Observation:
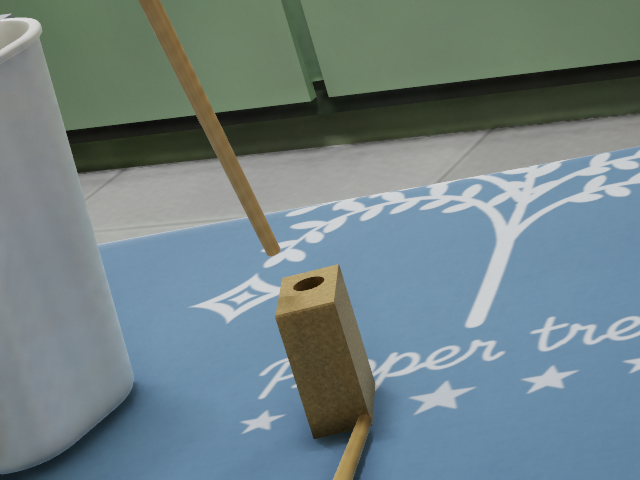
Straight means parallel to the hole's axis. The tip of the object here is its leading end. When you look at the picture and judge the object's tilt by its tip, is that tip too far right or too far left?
The tip is too far right.
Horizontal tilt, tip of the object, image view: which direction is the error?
Right
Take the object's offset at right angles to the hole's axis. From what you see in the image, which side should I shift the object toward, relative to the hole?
The right
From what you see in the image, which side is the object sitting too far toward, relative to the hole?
The left
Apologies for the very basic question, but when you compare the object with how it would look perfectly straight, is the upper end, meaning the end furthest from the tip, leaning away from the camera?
No
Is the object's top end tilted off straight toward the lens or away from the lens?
Toward the lens, 2.2 degrees.
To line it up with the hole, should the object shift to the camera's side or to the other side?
the other side
